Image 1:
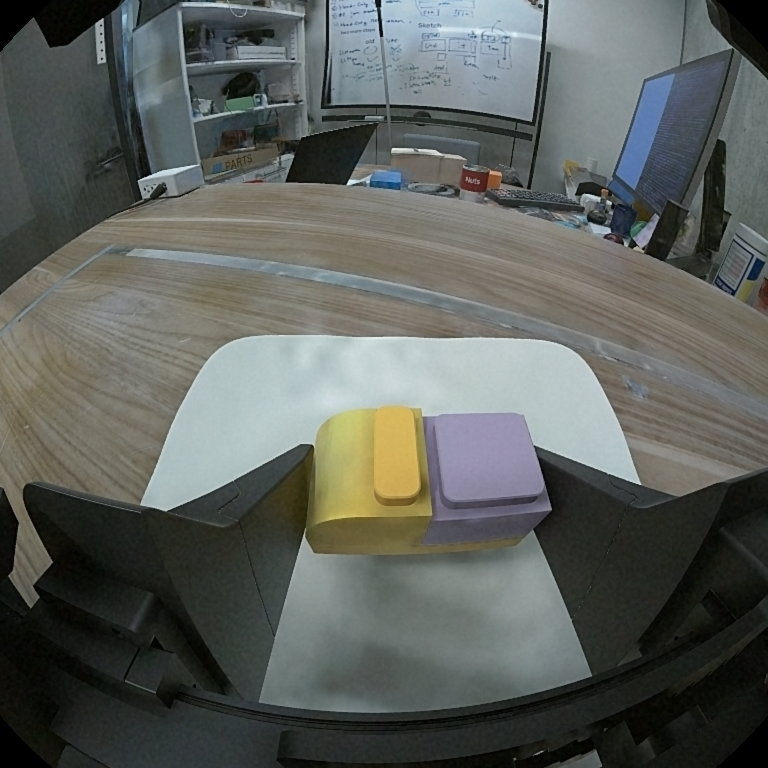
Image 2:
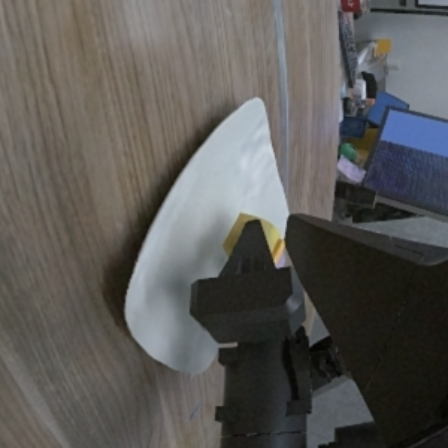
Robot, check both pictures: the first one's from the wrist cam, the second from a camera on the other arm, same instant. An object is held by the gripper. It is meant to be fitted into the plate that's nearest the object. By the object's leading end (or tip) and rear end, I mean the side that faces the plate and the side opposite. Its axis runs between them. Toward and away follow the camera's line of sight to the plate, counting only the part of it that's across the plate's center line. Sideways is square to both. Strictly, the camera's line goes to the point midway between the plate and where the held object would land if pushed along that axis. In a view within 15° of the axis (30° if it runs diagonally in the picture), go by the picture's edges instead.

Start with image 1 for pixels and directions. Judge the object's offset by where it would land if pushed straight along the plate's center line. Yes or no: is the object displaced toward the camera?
No
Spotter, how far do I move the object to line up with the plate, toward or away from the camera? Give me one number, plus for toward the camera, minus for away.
+8.3 mm
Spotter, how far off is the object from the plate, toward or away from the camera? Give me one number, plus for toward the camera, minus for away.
-8.3 mm
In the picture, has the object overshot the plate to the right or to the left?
It has overshot to the right.
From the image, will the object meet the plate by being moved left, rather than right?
Yes
